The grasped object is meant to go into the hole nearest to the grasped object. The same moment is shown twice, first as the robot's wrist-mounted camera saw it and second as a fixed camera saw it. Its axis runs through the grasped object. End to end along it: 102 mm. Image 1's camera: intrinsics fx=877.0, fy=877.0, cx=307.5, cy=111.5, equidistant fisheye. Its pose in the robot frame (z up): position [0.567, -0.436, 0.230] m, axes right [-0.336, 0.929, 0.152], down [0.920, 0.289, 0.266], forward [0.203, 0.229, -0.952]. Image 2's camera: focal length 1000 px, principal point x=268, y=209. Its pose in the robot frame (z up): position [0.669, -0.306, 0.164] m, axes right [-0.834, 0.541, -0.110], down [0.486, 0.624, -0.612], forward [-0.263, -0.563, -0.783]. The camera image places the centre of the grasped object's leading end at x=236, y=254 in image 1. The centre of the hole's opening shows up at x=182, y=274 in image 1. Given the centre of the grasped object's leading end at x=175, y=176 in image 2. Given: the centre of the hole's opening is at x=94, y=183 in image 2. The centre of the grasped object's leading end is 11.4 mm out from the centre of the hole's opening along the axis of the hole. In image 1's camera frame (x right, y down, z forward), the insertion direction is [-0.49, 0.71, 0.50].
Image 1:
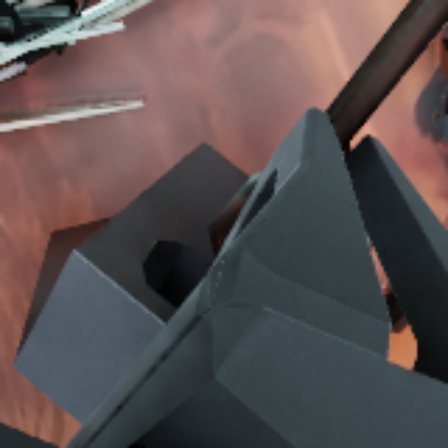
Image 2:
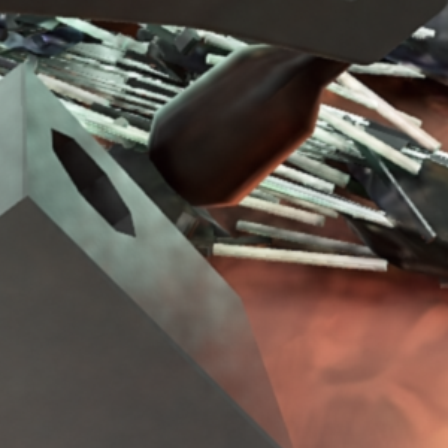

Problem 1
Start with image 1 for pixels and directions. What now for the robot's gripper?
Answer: Swing the grasped object's back end 6° away from the camera, pivoting on its leading end. Move the grasped object 7.3 mm left and 3.2 mm toward the camera. Then guide it straight in.
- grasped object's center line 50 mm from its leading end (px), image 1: x=355, y=104
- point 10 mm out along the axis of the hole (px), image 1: x=200, y=246
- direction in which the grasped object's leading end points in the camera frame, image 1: [-0.49, 0.65, 0.58]
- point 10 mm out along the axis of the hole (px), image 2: x=146, y=143
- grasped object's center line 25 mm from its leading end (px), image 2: x=306, y=64
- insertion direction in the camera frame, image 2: [-0.80, 0.58, 0.12]
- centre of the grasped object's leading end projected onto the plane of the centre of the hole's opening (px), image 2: x=113, y=222
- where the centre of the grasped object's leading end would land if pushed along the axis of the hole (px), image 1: x=214, y=285
